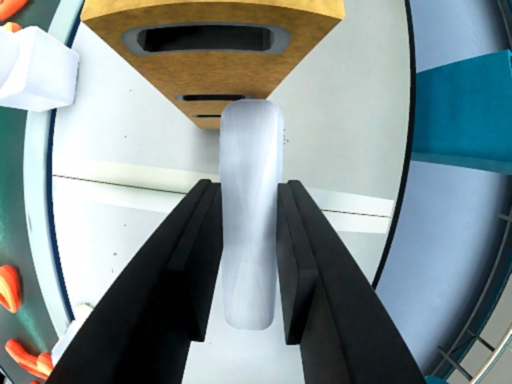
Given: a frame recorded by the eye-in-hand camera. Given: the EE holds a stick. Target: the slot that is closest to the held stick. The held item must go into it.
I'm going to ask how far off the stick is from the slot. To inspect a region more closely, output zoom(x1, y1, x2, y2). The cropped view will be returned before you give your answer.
zoom(110, 10, 420, 320)
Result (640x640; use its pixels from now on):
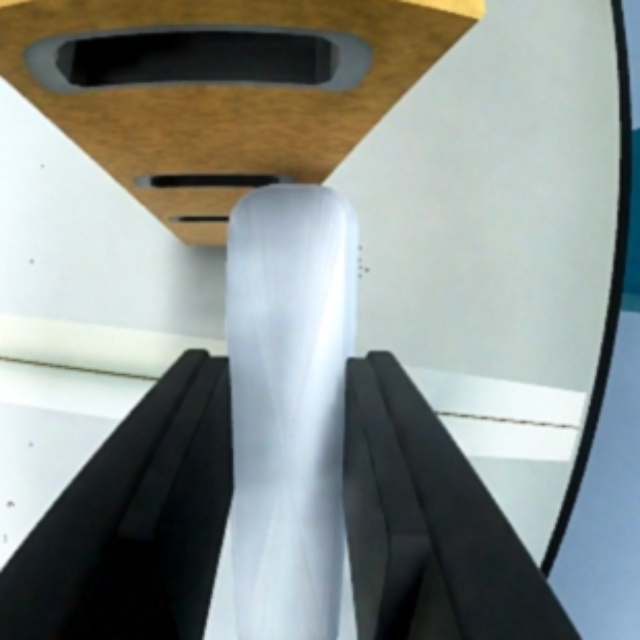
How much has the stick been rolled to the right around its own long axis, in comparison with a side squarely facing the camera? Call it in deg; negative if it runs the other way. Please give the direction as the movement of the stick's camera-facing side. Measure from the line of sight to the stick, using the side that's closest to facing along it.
-7
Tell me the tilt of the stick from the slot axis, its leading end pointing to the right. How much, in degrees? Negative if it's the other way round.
0
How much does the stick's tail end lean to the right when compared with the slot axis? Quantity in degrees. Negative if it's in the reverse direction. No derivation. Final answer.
0
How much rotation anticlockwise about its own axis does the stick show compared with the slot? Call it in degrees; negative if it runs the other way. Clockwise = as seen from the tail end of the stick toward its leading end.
14
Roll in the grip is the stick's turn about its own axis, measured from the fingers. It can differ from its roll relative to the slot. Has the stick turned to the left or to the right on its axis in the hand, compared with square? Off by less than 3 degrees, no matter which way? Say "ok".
Left
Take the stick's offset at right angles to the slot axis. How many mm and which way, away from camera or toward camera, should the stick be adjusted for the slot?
3.5 mm away from the camera.
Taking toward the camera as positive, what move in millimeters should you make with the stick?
-3.5 mm
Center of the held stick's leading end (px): (293, 185)
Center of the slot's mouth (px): (214, 180)
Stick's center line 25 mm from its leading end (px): (290, 342)
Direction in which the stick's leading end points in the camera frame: [0.02, -0.99, -0.16]
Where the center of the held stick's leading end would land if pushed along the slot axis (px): (293, 177)
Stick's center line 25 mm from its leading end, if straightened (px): (290, 341)
